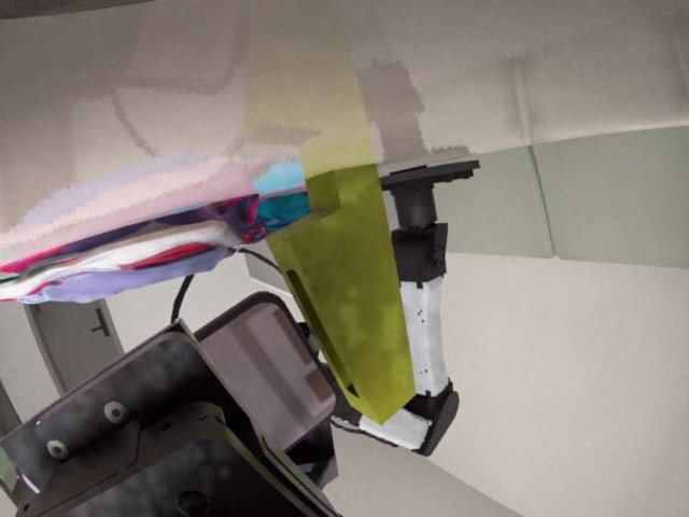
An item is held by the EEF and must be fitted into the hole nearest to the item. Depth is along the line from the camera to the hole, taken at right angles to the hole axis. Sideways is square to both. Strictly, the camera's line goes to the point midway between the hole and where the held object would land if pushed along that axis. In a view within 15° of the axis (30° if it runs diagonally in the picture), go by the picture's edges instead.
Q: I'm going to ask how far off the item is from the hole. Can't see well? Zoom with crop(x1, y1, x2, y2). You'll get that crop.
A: crop(180, 220, 440, 480)
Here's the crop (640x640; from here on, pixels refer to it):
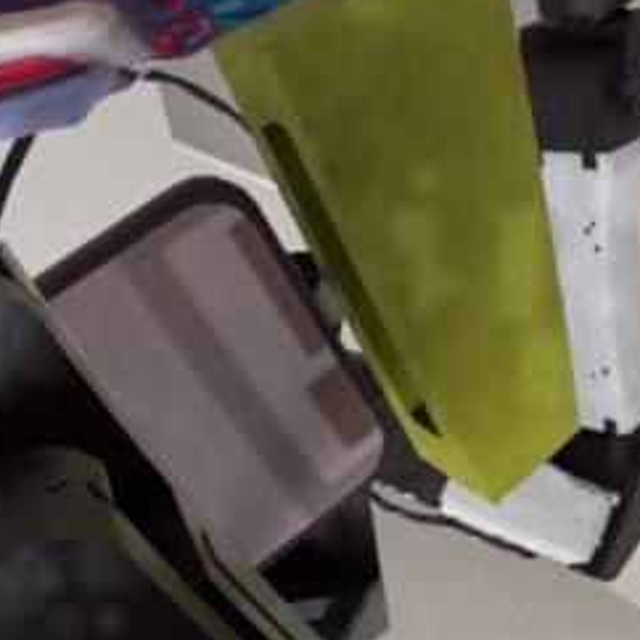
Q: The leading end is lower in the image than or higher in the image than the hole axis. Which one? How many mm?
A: higher, 0.3 mm
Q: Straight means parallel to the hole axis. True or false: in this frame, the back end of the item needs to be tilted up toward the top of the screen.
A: True
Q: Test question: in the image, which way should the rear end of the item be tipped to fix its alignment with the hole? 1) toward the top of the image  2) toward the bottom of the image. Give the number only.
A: 1
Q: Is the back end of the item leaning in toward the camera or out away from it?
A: away
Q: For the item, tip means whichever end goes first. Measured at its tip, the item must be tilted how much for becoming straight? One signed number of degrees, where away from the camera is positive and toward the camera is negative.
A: +2°
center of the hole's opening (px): [355, 293]
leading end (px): [321, 316]
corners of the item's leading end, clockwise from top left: [230, 175], [246, 181], [404, 437], [382, 422]
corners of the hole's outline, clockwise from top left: [256, 118], [285, 125], [444, 442], [410, 419]
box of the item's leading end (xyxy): [230, 175, 404, 437]
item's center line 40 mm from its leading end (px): [160, 434]
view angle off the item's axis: 79 deg
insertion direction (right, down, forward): [0.76, -0.47, 0.45]
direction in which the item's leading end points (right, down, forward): [0.75, -0.51, 0.42]
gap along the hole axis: 8.7 mm
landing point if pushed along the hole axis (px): [354, 292]
